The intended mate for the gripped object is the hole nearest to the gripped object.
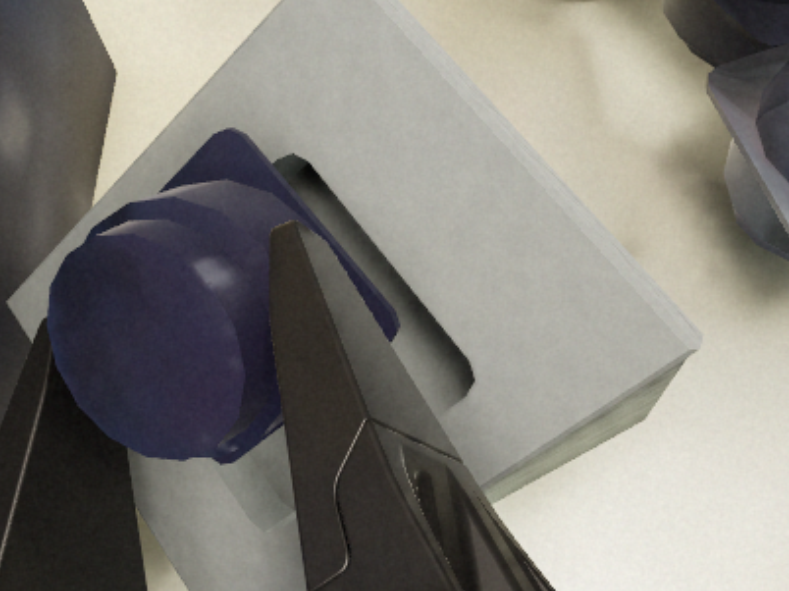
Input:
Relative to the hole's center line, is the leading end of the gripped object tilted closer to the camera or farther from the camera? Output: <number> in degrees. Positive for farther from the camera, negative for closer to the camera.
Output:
0
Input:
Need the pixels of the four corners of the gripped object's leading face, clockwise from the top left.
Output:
(233, 118), (410, 327), (226, 467), (81, 279)
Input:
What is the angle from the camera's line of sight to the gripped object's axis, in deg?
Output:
29°
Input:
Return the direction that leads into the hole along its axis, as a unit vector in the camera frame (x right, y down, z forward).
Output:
[0.53, -0.06, 0.84]
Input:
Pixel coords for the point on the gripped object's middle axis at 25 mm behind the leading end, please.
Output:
(154, 341)
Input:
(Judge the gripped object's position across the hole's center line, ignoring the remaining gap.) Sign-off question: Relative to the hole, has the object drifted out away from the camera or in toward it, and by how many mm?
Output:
Out away from the camera, 4.4 mm
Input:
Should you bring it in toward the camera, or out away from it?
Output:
In toward the camera
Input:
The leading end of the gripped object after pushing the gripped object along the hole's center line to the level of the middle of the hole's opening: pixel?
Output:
(243, 298)
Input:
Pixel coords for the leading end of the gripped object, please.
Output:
(229, 301)
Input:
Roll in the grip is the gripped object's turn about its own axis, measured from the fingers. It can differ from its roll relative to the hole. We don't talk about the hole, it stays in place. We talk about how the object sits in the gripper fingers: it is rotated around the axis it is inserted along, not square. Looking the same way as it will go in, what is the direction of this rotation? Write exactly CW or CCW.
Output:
CCW
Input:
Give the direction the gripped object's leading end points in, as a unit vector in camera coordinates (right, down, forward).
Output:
[0.49, -0.20, 0.85]
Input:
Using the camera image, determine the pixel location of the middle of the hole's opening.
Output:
(278, 347)
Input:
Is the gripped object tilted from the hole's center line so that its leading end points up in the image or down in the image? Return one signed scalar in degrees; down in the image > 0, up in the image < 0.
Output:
-9
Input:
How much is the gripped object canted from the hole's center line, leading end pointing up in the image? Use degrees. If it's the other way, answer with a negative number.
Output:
+9
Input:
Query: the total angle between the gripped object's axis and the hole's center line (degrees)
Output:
9°
